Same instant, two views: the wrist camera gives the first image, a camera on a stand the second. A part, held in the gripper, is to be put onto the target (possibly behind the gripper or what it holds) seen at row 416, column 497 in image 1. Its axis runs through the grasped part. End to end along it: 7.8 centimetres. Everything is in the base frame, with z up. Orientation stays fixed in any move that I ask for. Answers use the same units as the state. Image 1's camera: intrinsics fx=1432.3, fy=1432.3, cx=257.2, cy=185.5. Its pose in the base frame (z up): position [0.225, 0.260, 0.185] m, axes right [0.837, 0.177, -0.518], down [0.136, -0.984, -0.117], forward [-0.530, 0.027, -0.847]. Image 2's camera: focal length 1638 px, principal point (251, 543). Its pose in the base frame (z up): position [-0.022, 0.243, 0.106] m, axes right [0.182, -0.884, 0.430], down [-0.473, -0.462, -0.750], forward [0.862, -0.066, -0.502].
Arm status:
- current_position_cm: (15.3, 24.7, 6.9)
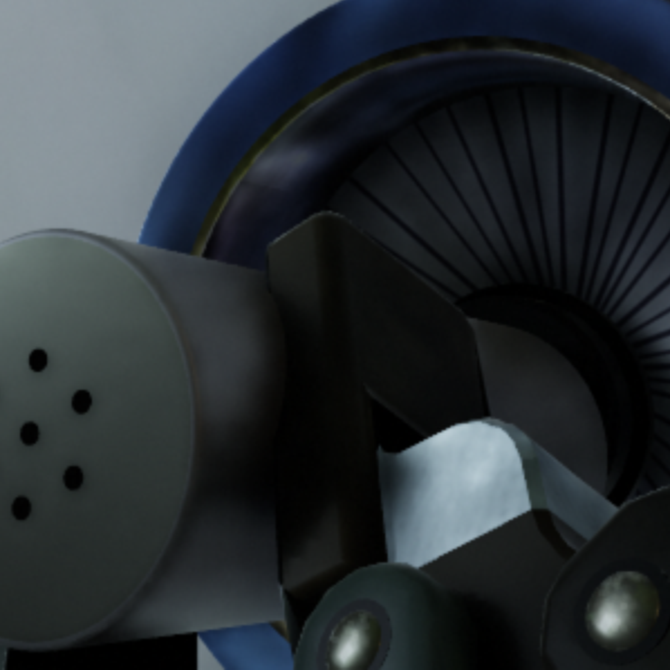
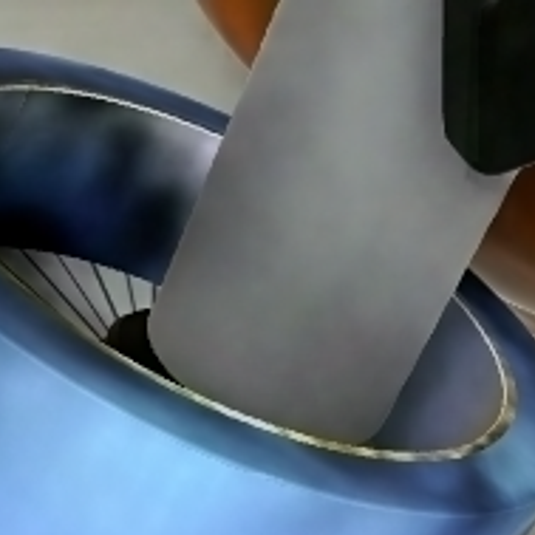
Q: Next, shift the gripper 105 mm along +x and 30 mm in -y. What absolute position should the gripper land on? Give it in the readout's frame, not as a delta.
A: (25.8, 21.7, 6.9)

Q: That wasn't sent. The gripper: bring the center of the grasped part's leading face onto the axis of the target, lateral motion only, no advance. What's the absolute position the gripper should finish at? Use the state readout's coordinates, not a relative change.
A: (15.3, 25.1, 6.9)
